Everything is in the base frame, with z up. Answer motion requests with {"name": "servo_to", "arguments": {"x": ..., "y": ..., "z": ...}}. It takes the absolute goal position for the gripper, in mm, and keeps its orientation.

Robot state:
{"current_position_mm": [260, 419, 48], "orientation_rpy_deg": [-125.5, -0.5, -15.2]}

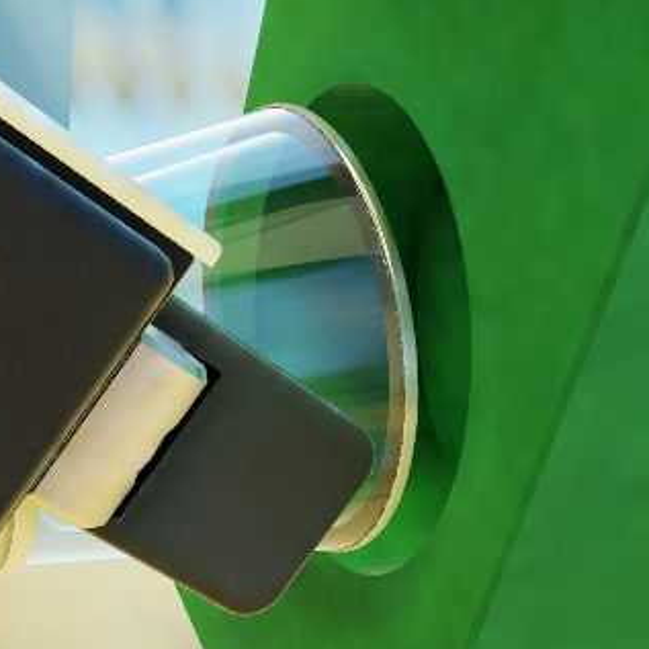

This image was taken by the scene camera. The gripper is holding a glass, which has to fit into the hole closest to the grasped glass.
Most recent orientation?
[-125.5, -0.5, -15.2]

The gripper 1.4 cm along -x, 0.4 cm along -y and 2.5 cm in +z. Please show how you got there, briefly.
Now at [260, 419, 48]
Move by [-14, -4, 25]
x: 260 - 14 = 246
y: 419 - 4 = 415
z: 48 + 25 = 73
Final answer: {"name": "servo_to", "arguments": {"x": 246, "y": 415, "z": 73}}
